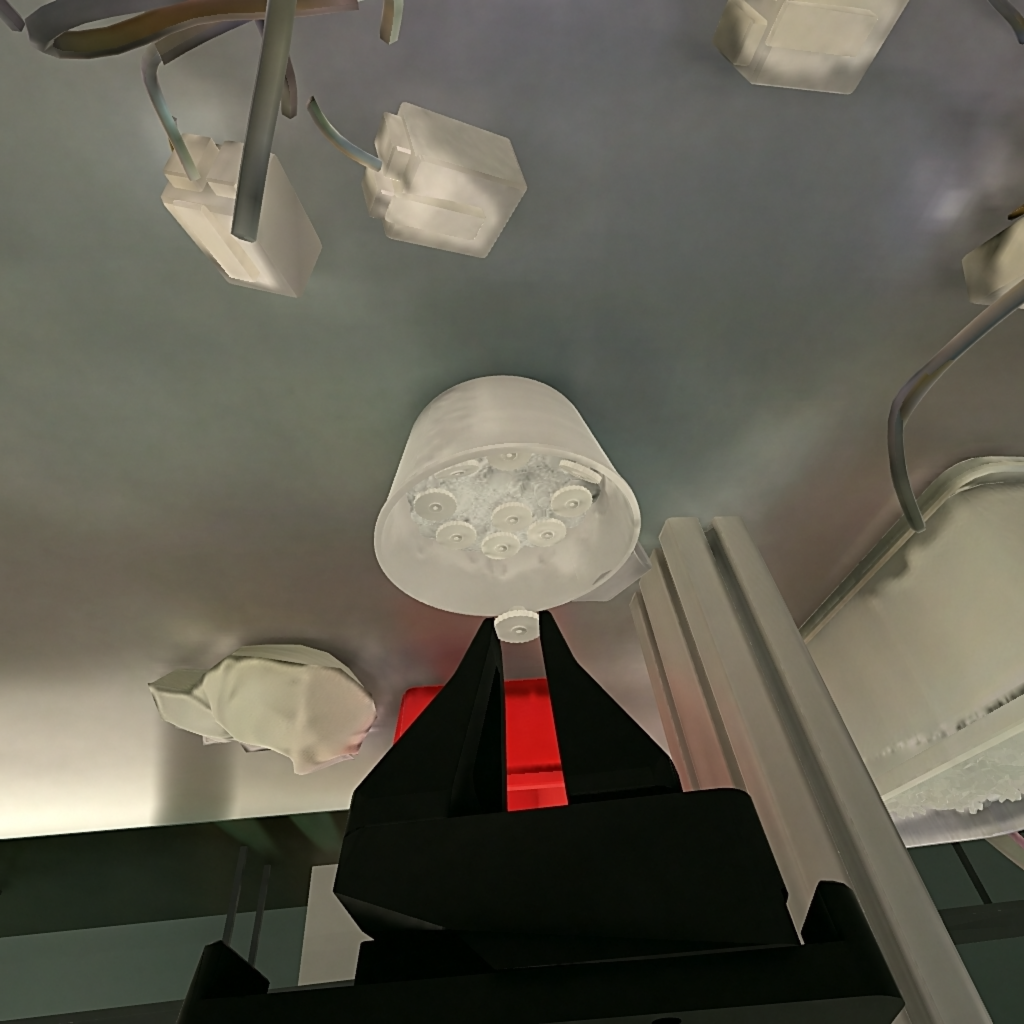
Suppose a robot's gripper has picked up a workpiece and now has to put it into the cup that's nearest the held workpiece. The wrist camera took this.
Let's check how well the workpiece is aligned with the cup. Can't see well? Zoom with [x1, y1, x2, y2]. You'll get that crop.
[200, 270, 740, 810]
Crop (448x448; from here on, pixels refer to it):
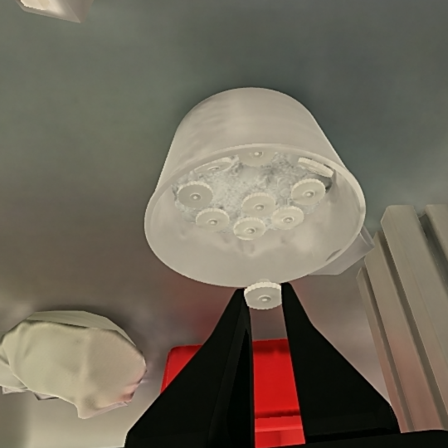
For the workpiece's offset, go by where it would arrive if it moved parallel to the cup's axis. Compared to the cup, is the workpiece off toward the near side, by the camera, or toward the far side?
Toward the near side, 3.6 mm.
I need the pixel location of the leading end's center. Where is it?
[263, 282]
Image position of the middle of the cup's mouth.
[256, 229]
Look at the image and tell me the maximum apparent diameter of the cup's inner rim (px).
209
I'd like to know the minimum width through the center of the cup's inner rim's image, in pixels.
131
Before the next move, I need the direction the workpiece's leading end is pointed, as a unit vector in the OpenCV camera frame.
[-0.06, -0.73, 0.68]
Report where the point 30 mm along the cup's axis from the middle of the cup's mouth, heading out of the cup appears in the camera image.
[264, 291]
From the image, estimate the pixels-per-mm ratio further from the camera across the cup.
1.4
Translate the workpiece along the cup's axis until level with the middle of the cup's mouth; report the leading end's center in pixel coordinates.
[256, 224]
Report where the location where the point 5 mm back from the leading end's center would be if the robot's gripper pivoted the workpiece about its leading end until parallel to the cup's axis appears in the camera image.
[264, 293]
